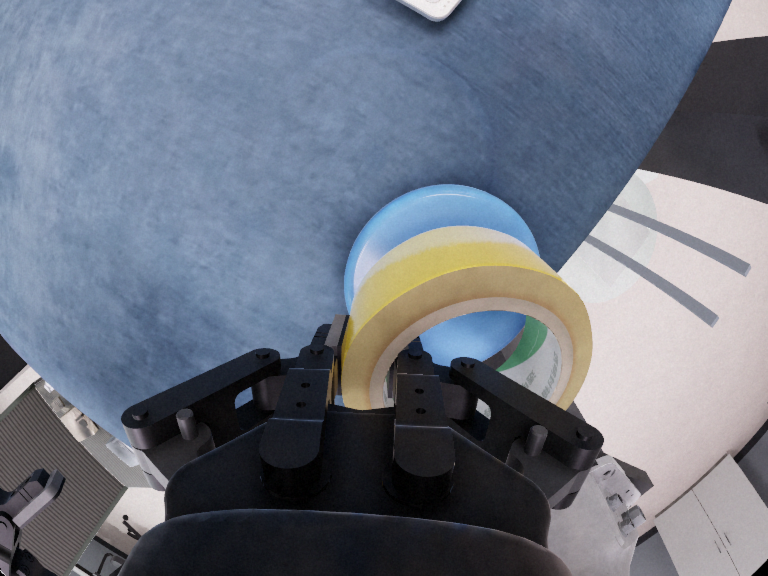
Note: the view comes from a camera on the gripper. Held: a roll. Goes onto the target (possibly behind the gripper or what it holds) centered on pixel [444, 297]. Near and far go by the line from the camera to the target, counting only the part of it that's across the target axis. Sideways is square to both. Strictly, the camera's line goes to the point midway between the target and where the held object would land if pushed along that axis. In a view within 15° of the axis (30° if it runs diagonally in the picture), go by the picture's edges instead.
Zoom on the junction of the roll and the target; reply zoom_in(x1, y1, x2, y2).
zoom_in(330, 140, 620, 430)
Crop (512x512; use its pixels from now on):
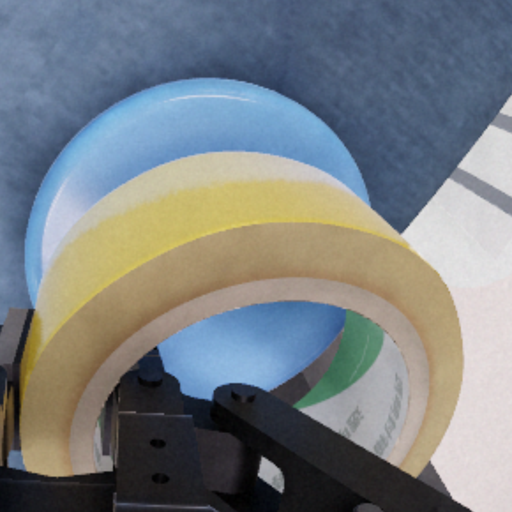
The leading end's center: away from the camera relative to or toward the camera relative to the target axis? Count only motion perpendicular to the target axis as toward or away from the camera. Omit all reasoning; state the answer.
Away
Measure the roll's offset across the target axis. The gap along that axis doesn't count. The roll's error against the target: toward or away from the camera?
Away
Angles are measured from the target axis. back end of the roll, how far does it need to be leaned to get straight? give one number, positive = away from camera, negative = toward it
-3°
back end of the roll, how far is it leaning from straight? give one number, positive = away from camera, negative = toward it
+3°
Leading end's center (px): [221, 329]
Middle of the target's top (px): [202, 278]
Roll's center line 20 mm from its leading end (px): [235, 370]
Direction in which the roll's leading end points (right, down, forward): [-0.01, -0.45, 0.89]
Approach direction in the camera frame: [0.01, -0.40, 0.91]
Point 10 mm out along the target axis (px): [208, 294]
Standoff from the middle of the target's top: 6.3 mm
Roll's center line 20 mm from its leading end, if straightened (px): [234, 367]
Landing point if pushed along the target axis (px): [218, 319]
